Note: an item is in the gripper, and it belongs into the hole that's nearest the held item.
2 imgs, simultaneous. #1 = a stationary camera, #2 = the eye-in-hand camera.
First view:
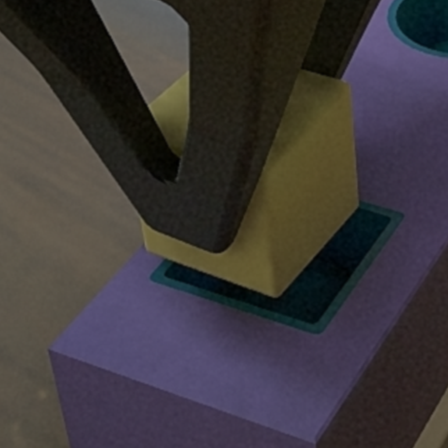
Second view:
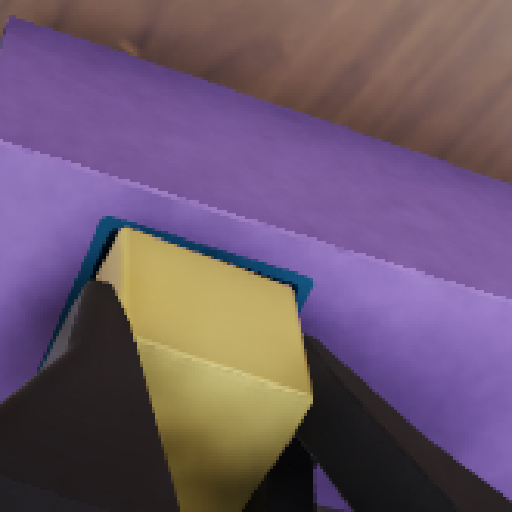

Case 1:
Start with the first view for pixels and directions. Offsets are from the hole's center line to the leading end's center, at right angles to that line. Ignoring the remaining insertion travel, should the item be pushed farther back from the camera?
No.

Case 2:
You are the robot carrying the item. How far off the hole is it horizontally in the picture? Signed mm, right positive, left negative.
-4 mm

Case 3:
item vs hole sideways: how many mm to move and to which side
4 mm, right

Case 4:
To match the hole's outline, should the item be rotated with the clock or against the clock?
against

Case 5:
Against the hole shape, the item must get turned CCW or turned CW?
CCW
